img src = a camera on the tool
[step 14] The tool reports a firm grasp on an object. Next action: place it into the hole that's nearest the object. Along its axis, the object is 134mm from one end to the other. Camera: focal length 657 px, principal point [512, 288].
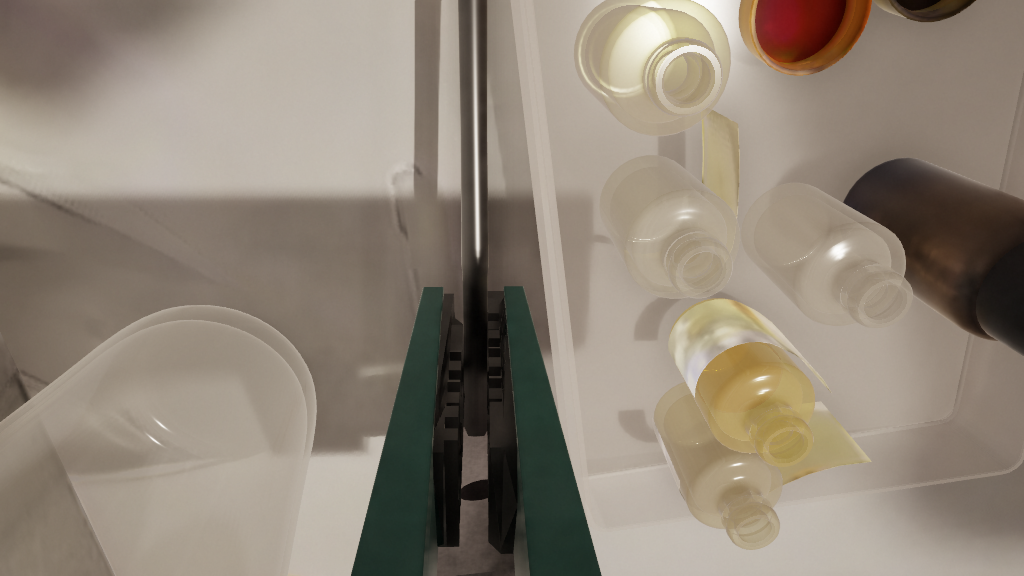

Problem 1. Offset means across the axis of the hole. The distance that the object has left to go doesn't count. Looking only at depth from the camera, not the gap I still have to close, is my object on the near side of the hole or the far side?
It's on the far side.
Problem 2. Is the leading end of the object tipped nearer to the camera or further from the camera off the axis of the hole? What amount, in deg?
8° nearer
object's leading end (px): [476, 435]
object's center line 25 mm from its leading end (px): [475, 332]
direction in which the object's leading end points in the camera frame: [-0.01, 0.96, 0.29]
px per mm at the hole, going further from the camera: 3.1
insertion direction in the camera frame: [0.12, 0.89, 0.44]
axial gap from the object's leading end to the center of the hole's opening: 9.0 mm
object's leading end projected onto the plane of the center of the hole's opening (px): [482, 466]
